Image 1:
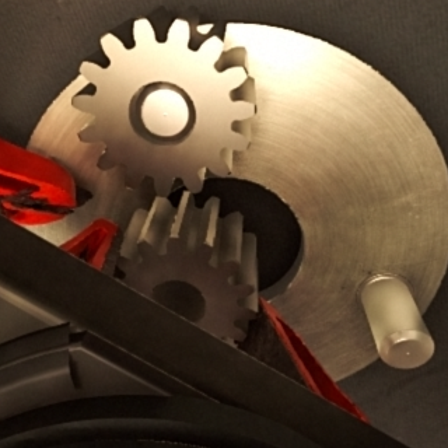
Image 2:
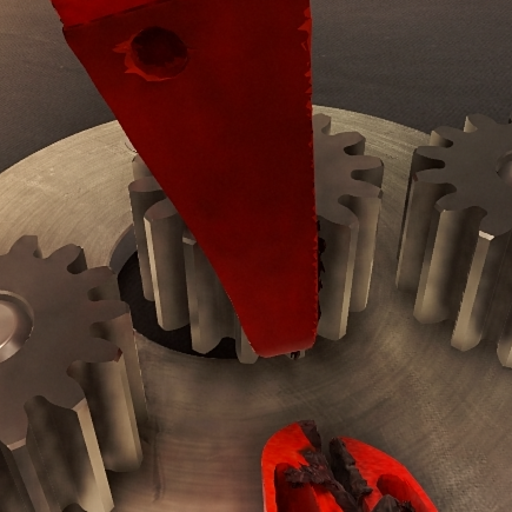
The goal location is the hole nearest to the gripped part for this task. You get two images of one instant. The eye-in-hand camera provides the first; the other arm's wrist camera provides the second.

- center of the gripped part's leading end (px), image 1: (189, 251)
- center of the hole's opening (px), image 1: (223, 249)
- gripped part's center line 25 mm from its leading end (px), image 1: (177, 302)
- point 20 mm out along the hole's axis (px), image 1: (220, 288)
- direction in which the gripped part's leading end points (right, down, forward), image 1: [0.14, -0.44, 0.88]
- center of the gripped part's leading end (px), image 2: (253, 277)
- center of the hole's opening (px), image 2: (228, 262)
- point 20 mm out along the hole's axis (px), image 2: (225, 182)
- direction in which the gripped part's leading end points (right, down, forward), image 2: [0.08, 0.76, 0.64]
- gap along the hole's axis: 0.43 cm
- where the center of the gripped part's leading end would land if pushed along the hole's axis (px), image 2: (254, 293)
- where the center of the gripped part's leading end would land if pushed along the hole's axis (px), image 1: (190, 244)
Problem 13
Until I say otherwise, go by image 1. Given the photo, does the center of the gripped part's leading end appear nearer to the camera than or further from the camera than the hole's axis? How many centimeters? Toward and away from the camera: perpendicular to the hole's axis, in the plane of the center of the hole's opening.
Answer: nearer, 0.04 cm
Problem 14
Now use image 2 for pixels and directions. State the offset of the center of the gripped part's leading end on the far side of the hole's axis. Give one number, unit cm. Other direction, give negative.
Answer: -0.92
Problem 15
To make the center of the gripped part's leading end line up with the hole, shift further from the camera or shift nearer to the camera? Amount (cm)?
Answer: further, 0.92 cm
